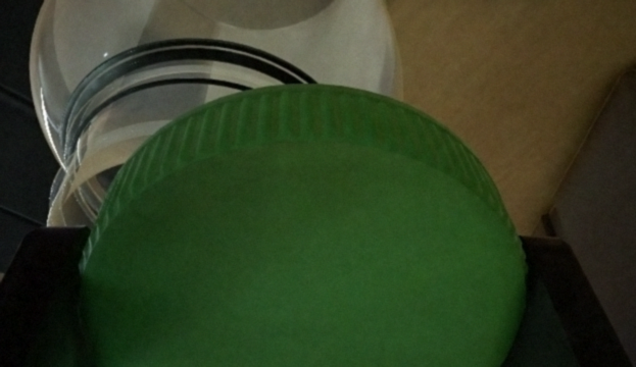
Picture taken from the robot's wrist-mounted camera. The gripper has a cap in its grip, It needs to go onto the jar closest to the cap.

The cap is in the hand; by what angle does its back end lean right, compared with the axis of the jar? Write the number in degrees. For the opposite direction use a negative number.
0

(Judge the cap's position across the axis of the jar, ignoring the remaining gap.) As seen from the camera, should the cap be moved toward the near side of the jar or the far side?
far

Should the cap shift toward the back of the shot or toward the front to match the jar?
Toward the back

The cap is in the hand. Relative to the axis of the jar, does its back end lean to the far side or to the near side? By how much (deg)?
near side, 11°

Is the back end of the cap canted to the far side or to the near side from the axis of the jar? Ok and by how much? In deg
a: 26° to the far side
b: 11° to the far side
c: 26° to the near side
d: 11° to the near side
d

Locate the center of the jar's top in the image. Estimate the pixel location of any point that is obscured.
(198, 257)

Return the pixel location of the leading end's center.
(305, 270)

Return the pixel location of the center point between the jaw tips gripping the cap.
(306, 250)

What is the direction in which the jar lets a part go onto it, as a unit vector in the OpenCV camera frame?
[-0.03, -0.70, 0.72]

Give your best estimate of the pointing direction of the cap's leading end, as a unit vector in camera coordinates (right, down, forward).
[-0.05, -0.55, 0.83]

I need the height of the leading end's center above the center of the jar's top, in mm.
8.6 mm

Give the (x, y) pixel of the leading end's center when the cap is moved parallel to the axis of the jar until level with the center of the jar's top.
(305, 227)

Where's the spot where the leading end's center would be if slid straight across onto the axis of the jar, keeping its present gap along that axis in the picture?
(190, 301)
